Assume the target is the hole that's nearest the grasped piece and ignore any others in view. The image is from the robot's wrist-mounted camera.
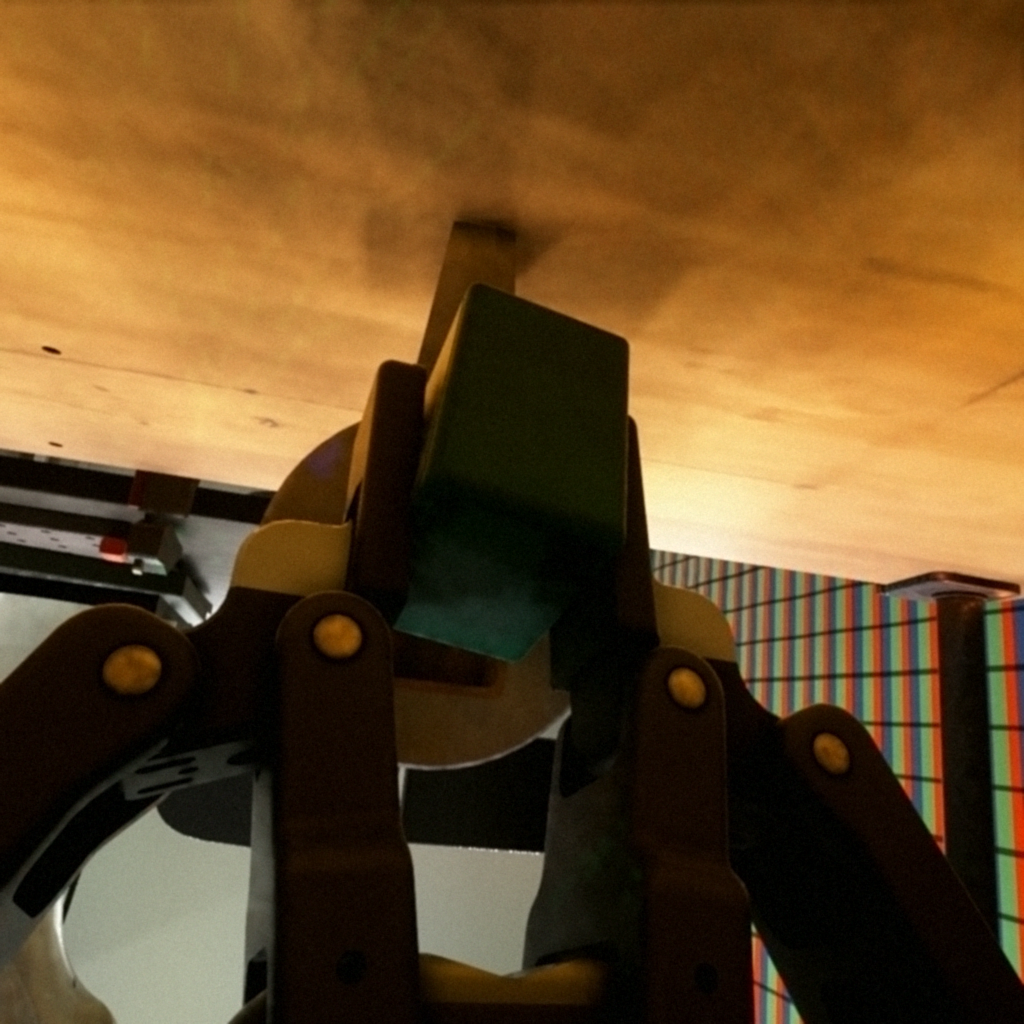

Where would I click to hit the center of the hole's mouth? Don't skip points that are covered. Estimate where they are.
(439, 577)
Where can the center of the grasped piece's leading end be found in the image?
(459, 542)
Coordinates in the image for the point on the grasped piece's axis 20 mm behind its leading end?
(502, 469)
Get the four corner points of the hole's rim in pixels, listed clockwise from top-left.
(384, 471), (518, 491), (497, 688), (353, 672)
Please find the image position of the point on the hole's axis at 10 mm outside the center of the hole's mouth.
(444, 569)
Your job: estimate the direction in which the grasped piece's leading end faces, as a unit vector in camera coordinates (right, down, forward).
[-0.36, 0.55, 0.75]
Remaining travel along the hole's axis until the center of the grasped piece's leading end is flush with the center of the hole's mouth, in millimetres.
Hard to tell when looking along the axis: roughly 29 to 47 mm. A side view would help.
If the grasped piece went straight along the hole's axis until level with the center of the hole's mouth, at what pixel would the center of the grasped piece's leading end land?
(441, 577)
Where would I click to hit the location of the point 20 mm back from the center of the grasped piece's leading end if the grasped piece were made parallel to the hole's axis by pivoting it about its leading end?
(475, 512)
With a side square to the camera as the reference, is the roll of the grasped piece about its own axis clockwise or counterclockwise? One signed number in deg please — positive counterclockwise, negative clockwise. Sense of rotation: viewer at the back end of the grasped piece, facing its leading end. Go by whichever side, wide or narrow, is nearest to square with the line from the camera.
16.3
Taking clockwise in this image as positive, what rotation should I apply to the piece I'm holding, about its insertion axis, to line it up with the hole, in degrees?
-6.4°
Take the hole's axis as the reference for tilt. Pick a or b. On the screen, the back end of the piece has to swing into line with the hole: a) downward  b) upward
a
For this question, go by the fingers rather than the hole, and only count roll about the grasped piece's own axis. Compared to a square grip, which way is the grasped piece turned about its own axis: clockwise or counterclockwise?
clockwise
